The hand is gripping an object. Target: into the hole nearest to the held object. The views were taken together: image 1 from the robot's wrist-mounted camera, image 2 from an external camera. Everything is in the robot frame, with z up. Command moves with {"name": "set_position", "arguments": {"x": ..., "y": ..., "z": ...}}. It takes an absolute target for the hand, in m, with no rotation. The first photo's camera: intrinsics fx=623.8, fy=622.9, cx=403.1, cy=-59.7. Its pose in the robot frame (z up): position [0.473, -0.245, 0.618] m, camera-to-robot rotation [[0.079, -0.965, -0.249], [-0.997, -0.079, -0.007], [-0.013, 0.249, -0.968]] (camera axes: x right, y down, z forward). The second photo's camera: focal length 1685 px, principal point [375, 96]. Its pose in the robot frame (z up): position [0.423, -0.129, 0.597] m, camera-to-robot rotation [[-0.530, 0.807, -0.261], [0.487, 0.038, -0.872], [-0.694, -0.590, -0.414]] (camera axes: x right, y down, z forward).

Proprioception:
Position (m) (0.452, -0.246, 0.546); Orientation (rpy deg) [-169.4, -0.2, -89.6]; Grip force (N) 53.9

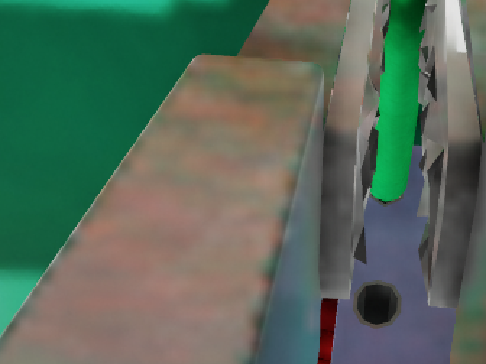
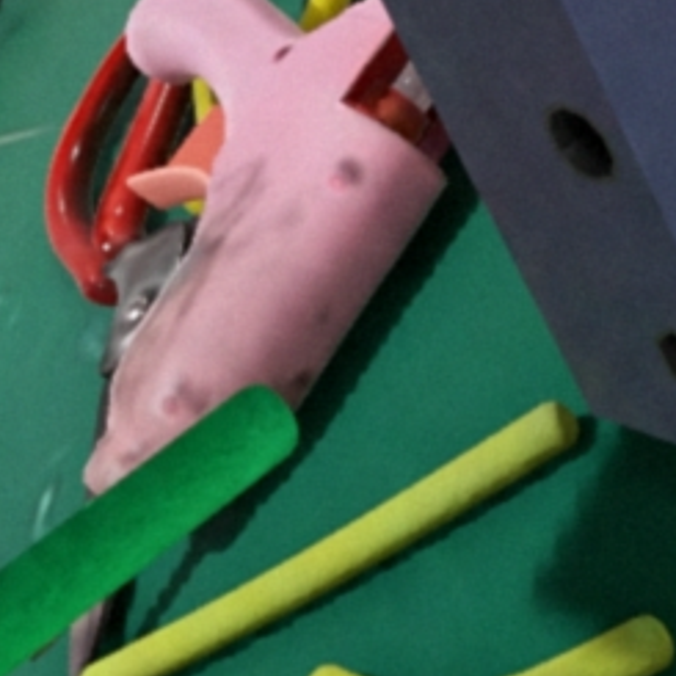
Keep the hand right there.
{"name": "set_position", "arguments": {"x": 0.452, "y": -0.246, "z": 0.546}}

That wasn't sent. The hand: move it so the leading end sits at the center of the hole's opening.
{"name": "set_position", "arguments": {"x": 0.419, "y": -0.246, "z": 0.535}}
